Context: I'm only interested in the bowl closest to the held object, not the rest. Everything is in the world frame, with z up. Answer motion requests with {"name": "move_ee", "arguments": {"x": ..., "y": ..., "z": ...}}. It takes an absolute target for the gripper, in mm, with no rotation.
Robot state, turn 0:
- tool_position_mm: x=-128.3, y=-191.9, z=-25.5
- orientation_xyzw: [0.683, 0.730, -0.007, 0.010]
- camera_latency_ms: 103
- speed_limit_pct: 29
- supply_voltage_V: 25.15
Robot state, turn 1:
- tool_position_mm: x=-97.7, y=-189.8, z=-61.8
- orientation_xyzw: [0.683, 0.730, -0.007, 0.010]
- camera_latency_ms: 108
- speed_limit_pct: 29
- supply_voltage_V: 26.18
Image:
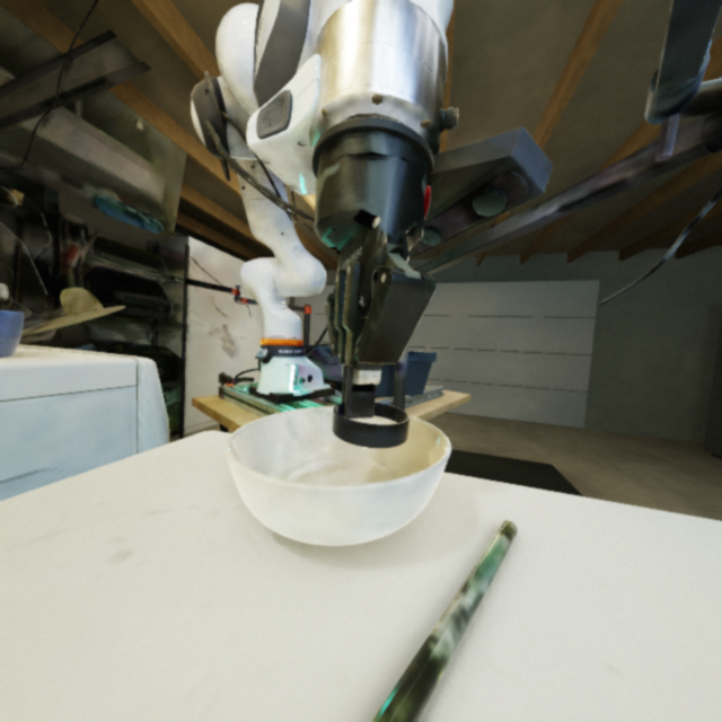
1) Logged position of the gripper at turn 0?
x=-128.3, y=-191.9, z=-25.5
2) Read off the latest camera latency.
108 ms
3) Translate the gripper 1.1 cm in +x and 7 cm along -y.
{"name": "move_ee", "arguments": {"x": -86.7, "y": -259.8, "z": -61.8}}
